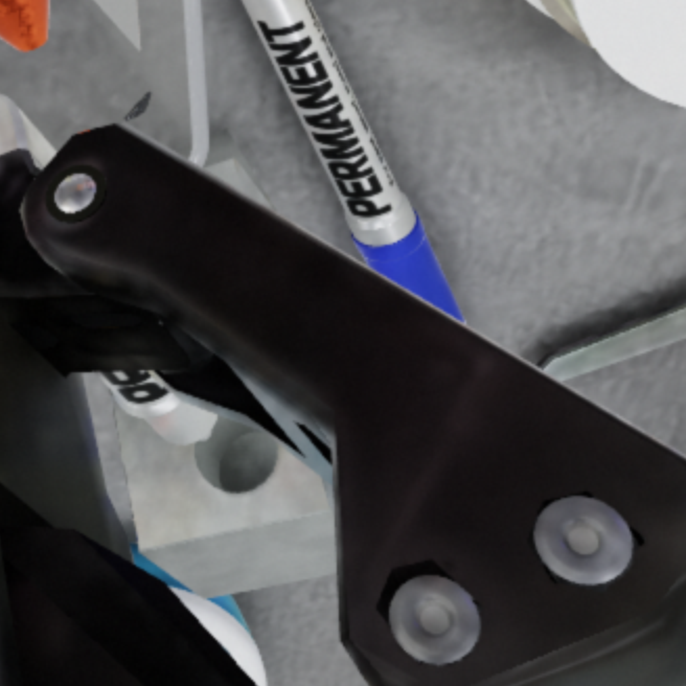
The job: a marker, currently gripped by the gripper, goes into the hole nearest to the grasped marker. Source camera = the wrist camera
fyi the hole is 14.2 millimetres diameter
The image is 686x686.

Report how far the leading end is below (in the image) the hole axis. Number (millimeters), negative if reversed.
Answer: -1.9

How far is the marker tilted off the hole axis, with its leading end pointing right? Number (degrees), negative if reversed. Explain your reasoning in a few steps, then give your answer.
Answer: Leading end at [205, 434]
10 mm back along its center line: [180, 407]
If it were straight, that would be at [183, 414]
The difference has a component of 1.7 px left
At about 5.98 px/mm, that's 1.7 / 5.98 = 0.3 mm
Its rear end leans asin(0.3 / 10) = 2° that way, so its leading end points right
Answer: 2

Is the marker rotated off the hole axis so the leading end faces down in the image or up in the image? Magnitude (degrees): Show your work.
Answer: Leading end at [205, 434]
10 mm back along its center line: [180, 407]
If it were straight, that would be at [183, 414]
The difference has a component of 7.7 px up in the image
At about 6.01 px/mm, that's 7.7 / 6.01 = 1.3 mm
Its rear end leans asin(1.3 / 10) = 7° that way, so its leading end points down in the image
Answer: 7° down

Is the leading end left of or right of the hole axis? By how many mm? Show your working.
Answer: Leading end at [205, 434], hole at [235, 450]
Gap along the axis ≈ 4.5 mm
Pushed straight in, it lands at [214, 443]
Its miss has a component of 18.8 px left
Scale that way ≈ 5.85 px/mm
Offset = 18.8 / 5.85 = 3.2 mm
Answer: 3.2 mm left
